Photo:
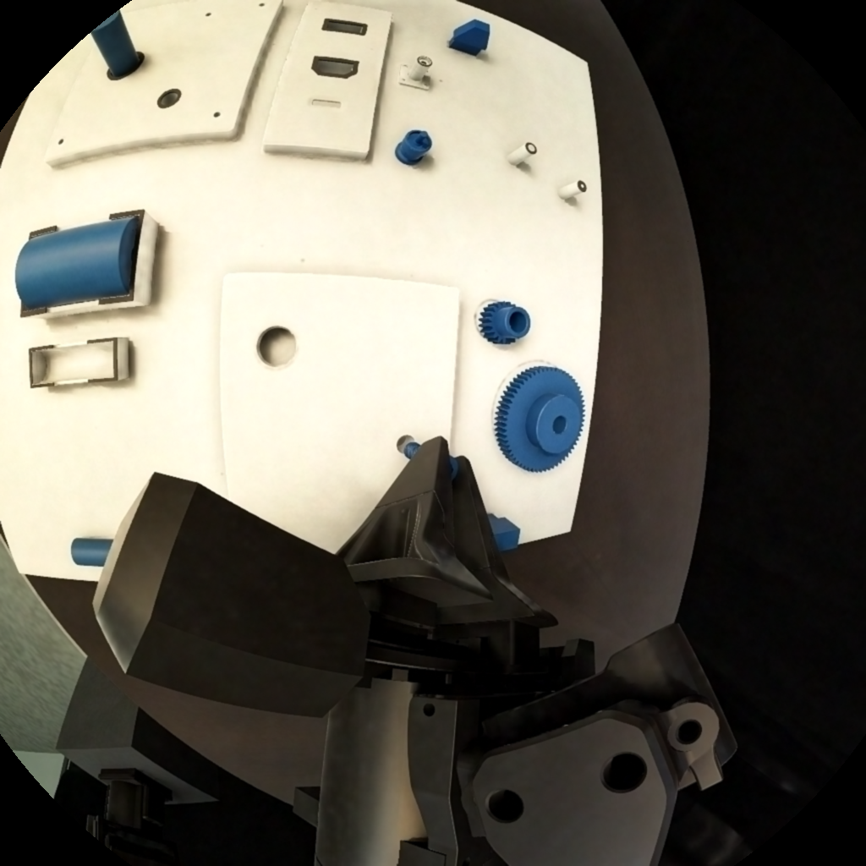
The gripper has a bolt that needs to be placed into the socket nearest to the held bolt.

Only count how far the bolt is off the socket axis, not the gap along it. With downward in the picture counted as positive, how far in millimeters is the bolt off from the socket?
+3 mm

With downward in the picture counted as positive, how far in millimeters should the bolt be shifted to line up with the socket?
-3 mm

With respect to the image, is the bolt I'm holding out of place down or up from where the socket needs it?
down

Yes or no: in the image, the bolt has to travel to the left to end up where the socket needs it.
Yes
